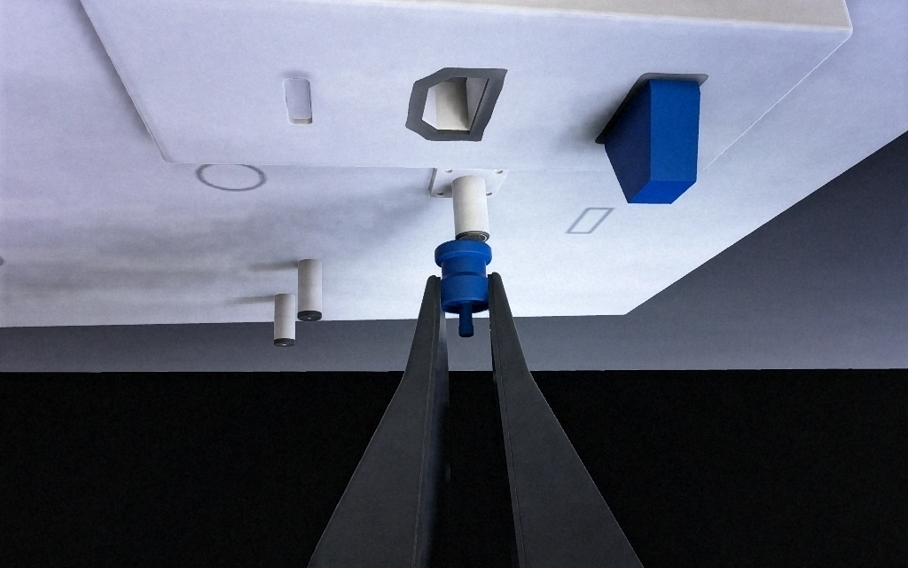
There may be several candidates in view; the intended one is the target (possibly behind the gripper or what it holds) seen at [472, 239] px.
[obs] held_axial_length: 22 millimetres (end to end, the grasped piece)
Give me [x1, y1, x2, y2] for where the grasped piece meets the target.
[390, 190, 580, 380]
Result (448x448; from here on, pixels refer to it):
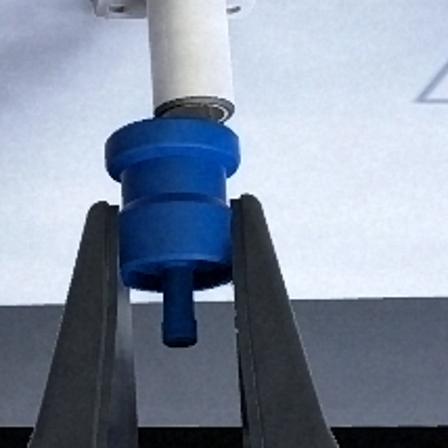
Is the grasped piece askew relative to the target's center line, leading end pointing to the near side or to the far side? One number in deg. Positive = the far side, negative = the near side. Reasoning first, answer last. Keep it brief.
If it were straight, the grasped piece would be seen about 70° from end-on
It's seen about 69° from end-on
Its back end leans 70 - 69 = 1° to the near side, so its leading end points to the far side
Final answer: 1
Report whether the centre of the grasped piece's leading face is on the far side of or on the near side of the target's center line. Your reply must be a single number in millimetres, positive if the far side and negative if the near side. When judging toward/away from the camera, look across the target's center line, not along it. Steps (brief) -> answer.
Leading end at (171, 140), target at (194, 116)
Gap along the axis ≈ 1.7 mm
Pushed straight on, it lands at (170, 124)
Its miss has a component of 6.2 px to the far side
Scale that way ≈ 3.45 px/mm
Offset = 6.2 / 3.45 = 1.8 mm
Final answer: 1.8
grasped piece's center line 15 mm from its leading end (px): (177, 279)
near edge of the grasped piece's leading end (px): (169, 114)
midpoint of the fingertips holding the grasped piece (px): (184, 232)
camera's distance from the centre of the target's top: 16.2 cm
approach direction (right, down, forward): [-0.06, -0.95, 0.30]
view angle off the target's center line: 69 deg
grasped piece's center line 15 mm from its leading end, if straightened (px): (181, 279)
